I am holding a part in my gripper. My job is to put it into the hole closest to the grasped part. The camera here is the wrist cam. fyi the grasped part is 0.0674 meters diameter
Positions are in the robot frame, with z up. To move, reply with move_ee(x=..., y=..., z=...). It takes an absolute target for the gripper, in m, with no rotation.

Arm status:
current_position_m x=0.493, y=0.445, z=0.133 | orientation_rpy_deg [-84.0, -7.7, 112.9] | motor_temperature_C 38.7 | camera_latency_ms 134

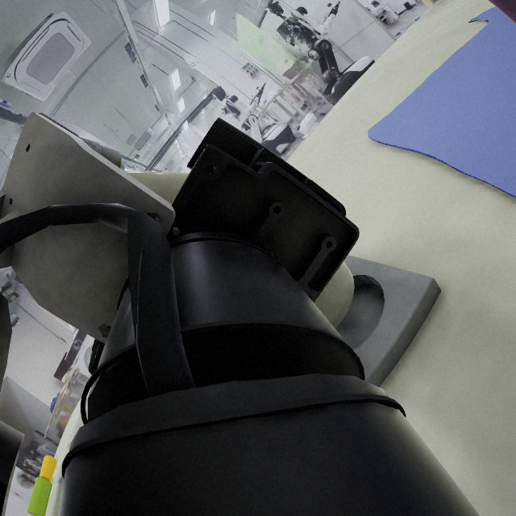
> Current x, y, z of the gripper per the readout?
x=0.493, y=0.445, z=0.133
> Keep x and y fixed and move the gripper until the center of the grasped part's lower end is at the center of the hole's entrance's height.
move_ee(x=0.493, y=0.445, z=0.123)
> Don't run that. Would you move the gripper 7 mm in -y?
move_ee(x=0.493, y=0.438, z=0.133)
